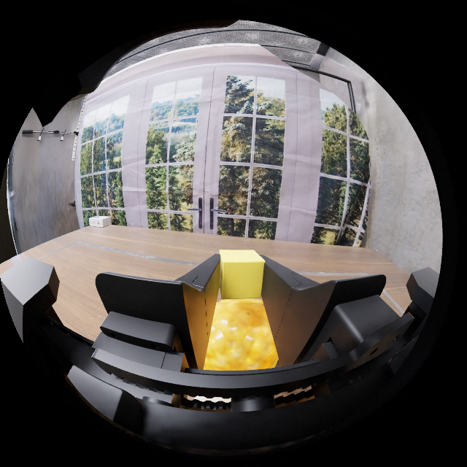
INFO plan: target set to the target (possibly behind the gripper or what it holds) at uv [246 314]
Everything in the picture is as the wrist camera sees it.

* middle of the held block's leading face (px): (238, 289)
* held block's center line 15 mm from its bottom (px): (239, 269)
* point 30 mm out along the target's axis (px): (250, 283)
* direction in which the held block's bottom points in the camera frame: [-0.05, 0.99, 0.16]
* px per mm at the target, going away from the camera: 0.9
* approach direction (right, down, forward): [-0.06, 0.96, 0.29]
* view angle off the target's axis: 46 deg
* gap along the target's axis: 26.2 mm
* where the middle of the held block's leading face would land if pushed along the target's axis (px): (235, 316)
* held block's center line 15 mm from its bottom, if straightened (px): (240, 270)
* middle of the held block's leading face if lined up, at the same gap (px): (249, 287)
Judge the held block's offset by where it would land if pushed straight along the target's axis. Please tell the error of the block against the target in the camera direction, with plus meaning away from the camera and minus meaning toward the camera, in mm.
-3.9 mm
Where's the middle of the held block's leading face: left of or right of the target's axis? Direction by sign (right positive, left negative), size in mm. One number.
-7.6
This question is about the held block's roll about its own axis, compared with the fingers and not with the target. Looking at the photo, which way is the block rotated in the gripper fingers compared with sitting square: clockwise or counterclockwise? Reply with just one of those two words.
counterclockwise
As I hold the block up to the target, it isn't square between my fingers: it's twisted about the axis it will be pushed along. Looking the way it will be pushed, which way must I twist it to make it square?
Clockwise
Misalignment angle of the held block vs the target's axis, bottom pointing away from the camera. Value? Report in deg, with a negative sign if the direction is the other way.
-7
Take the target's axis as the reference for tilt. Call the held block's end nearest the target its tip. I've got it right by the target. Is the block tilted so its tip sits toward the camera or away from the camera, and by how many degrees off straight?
Tip toward the camera, 7°
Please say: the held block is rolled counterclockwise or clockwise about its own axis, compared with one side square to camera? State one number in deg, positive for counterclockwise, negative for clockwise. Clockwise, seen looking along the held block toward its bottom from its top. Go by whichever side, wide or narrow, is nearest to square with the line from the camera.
12
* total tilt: 8 deg
